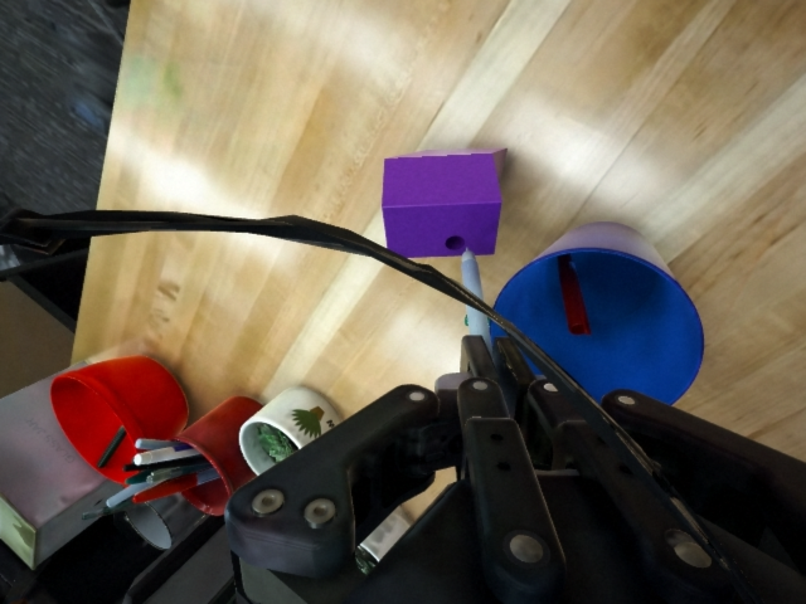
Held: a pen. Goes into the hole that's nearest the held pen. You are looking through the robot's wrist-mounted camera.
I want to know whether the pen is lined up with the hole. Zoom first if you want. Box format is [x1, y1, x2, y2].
[420, 180, 550, 310]
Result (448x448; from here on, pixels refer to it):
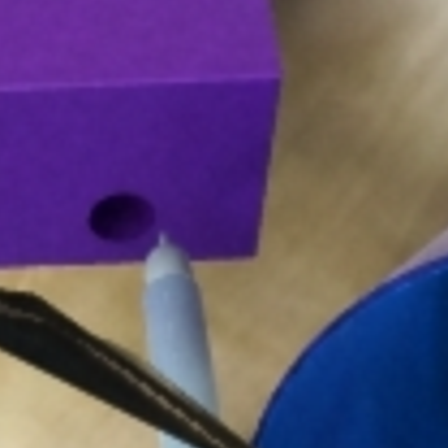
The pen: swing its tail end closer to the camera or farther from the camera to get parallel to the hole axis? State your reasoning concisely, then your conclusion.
If it were straight, the pen would be seen about 46° from end-on
It's seen about 38° from end-on
Its tail end leans 46 - 38 = 8° closer to the camera, so its leading end points farther from the camera
Answer: farther
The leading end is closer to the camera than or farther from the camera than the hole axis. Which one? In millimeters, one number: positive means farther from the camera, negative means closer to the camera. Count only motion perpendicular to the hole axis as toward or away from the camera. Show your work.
Leading end at (163, 233), hole at (121, 218)
Gap along the axis ≈ 7.0 mm
Pushed straight in, it lands at (159, 199)
Its miss has a component of 13.4 px closer to the camera
Scale that way ≈ 4.85 px/mm
Offset = 13.4 / 4.85 = 2.8 mm
Answer: -2.8
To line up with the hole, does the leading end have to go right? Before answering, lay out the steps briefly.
Leading end at (163, 233), hole at (121, 218)
Gap along the axis ≈ 7.0 mm
Pushed straight in, it lands at (159, 199)
Its miss has a component of 39.4 px right
Scale that way ≈ 6.75 px/mm
Offset = 39.4 / 6.75 = 5.8 mm
Answer: no
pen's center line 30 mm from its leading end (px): (183, 375)
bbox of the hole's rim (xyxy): [88, 193, 155, 241]
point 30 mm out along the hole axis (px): (135, 372)
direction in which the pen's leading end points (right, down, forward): [0.02, -0.71, 0.71]
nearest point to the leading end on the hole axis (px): (124, 251)
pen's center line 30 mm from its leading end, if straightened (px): (181, 395)
